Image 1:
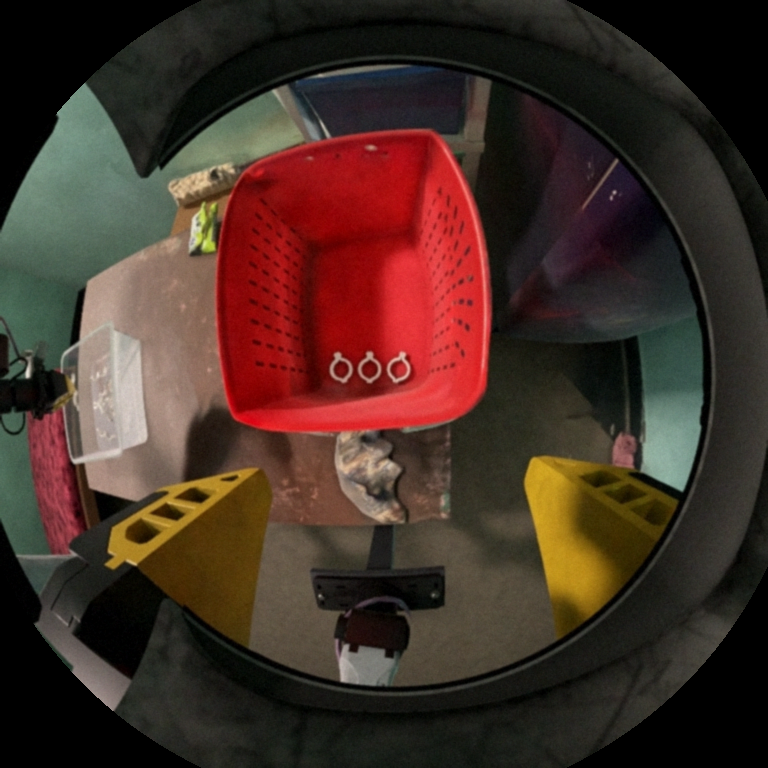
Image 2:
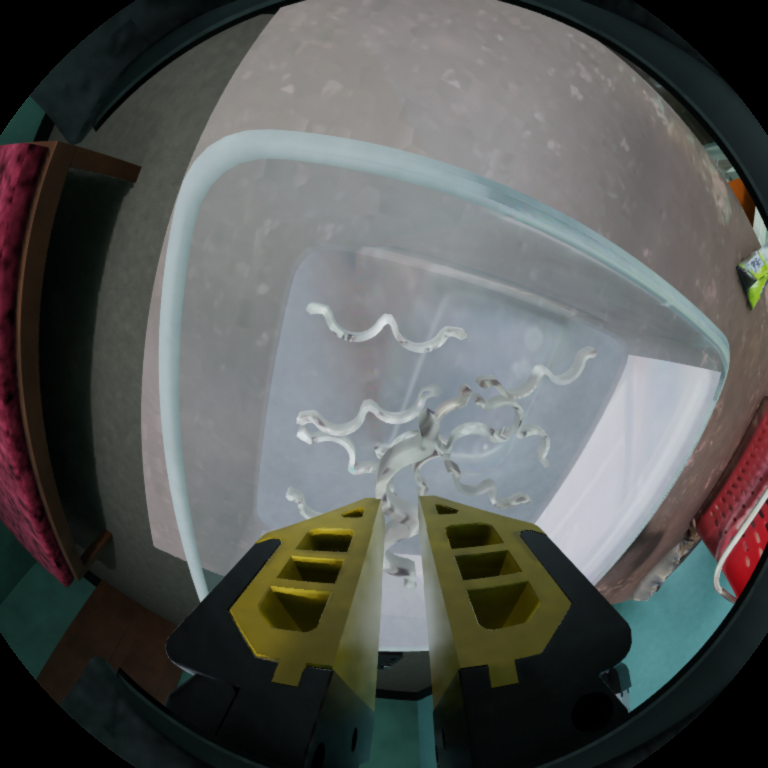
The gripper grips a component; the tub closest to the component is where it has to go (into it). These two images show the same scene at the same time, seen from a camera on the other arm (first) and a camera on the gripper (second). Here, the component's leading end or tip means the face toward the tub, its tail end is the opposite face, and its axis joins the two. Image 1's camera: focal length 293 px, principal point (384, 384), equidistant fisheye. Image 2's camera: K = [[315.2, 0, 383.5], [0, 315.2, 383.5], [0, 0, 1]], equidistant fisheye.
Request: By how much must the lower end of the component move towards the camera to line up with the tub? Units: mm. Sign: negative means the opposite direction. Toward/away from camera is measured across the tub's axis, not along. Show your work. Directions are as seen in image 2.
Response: Image 2: leading end at (400, 511), tub at (476, 545)
Image 1: leading end at (76, 393), tub at (84, 397)
Let g be the gap along the axis, d the offset away from image 2's camera, and s the offset to the right in image 2
s ≈ -23.4 mm
In image 2 it looks -18.8 mm out along the axis: 0.82 g + 0.57 d + 0.06 s = -18.8
In image 1 it looks 19.2 mm out along the axis: 0.88 g - 0.31 d - 0.36 s = 19.2
Solving: g = 1.0 mm, d = -31.9 mm
Final answer: -31.9

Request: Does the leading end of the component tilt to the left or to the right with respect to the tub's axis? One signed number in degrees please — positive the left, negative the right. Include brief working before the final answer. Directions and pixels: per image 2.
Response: Leading end at (400, 511)
10 mm back along its center line: (401, 534)
If it were straight, that would be at (403, 534)
The difference has a component of 2.1 px to the left
At about 3.27 px/mm, that's 2.1 / 3.27 = 0.6 mm
Its tail end leans asin(0.6 / 10) = 3° that way, so its leading end points to the right
Final answer: -3

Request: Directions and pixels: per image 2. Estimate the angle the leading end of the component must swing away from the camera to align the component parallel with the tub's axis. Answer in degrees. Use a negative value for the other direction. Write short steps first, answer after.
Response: If it were straight, the component would be seen about 45° from end-on
It's seen about 46° from end-on
Its tail end leans 46 - 45 = 1° further from the camera, so its leading end points nearer to the camera
Final answer: 1

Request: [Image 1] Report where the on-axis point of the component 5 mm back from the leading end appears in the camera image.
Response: (74, 393)

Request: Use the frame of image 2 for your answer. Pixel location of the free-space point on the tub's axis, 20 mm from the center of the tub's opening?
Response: (490, 585)

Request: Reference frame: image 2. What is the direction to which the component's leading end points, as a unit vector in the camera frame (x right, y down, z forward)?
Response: [0.01, -0.39, 0.92]

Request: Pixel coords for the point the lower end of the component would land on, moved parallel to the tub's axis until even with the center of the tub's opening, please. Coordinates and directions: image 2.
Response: (399, 509)

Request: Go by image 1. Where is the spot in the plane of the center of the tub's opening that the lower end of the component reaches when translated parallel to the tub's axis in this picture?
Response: (76, 393)

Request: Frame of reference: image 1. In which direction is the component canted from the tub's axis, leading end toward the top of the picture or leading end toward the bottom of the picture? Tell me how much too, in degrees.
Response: up, 2°

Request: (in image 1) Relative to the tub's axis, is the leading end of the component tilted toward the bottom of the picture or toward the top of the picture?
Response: up
